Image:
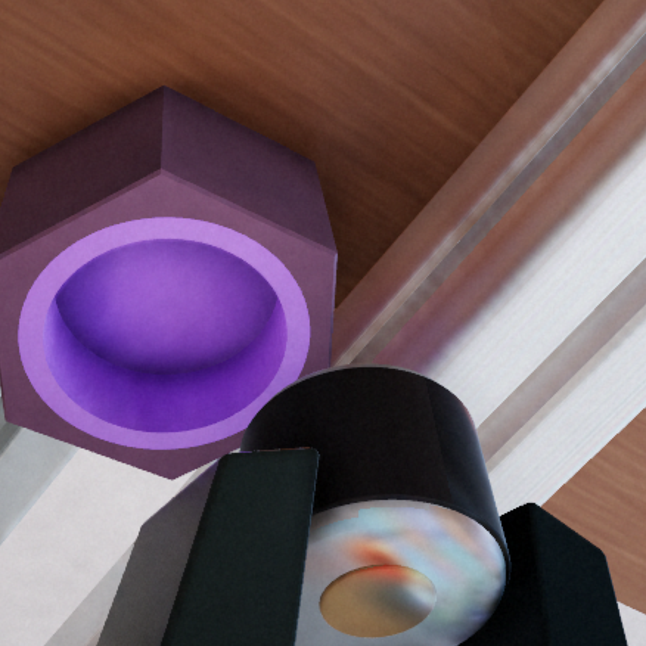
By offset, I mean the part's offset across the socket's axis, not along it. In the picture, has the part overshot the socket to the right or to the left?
It has overshot to the right.
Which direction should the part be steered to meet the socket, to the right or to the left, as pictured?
It should be steered to the left.
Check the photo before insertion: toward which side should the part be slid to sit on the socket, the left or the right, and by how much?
The left, 26.3 mm
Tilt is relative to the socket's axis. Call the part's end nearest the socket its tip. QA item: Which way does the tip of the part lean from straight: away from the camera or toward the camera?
The tip leans 4° toward the camera.
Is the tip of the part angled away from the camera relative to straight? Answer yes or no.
no
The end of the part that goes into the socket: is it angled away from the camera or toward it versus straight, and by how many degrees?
Toward the camera, 4°
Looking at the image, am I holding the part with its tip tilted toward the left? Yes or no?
No
